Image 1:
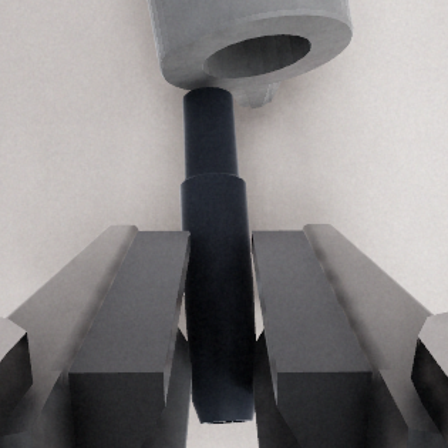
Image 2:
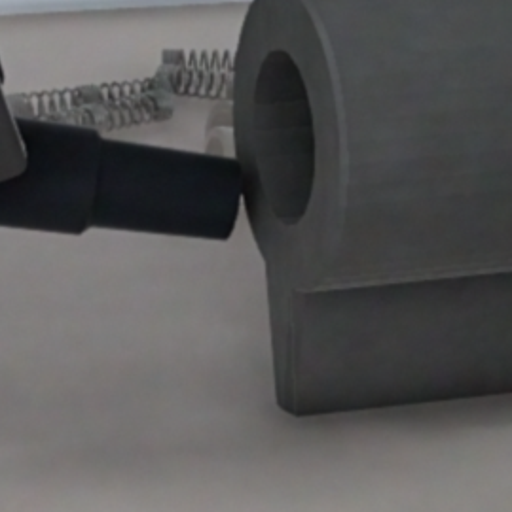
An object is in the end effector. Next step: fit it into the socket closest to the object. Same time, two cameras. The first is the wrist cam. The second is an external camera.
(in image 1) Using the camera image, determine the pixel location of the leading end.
(207, 99)
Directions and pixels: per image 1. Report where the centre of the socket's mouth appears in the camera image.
(256, 57)
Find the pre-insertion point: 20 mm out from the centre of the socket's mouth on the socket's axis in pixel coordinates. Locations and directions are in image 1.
(280, 196)
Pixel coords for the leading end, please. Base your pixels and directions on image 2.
(229, 199)
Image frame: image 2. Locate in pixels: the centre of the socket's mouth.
(282, 137)
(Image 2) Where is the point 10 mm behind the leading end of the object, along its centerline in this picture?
(126, 186)
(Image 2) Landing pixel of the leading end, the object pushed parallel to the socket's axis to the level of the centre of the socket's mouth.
(251, 197)
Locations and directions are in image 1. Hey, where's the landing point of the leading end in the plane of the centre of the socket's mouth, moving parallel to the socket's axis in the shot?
(205, 85)
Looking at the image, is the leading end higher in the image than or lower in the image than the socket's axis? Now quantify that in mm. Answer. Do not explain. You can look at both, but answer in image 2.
Lower, 5 mm
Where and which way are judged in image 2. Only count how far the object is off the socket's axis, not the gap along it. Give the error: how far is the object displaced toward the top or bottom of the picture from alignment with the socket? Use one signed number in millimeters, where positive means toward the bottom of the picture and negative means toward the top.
+5 mm
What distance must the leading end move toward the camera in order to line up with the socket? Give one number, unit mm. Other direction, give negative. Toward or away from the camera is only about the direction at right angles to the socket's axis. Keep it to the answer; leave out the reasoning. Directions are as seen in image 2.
10
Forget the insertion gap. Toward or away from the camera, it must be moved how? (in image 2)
Toward the camera
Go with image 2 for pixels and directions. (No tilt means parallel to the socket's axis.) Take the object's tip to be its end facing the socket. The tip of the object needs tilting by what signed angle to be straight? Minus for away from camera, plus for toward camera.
-3°
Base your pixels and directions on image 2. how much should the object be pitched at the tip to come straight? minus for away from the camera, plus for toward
-3°
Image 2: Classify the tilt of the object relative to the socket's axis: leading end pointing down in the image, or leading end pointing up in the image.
Down
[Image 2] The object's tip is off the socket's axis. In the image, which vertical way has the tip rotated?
Down
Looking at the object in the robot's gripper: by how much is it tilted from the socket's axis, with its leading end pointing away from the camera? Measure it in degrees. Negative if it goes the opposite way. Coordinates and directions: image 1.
11
